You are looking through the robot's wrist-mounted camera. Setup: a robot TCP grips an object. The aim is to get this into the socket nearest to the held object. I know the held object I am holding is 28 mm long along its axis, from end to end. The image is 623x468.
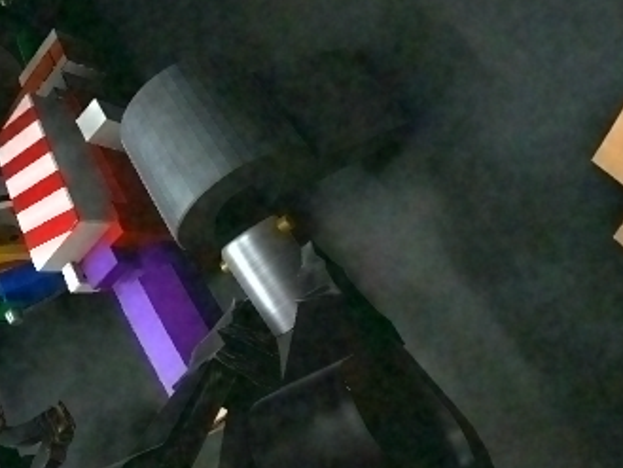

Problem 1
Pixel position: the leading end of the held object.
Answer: (248, 233)
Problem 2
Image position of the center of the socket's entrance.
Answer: (249, 204)
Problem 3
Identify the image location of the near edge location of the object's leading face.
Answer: (245, 230)
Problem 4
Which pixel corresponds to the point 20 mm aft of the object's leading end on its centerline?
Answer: (288, 293)
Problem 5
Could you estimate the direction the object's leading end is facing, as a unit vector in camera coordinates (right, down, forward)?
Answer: [-0.55, -0.82, 0.16]
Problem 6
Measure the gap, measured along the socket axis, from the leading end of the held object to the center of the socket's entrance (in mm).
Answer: 8 mm
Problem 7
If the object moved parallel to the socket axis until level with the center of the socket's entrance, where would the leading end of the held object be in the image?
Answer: (233, 210)
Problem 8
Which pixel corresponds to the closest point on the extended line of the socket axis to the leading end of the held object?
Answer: (263, 226)
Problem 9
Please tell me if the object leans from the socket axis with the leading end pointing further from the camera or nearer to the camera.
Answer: Nearer
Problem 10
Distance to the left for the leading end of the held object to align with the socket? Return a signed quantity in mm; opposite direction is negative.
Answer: -5
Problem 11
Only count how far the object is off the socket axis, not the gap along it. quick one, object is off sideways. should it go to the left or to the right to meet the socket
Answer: to the right
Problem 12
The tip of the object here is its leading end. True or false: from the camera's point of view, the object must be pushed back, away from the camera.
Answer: True
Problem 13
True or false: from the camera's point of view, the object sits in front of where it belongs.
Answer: True
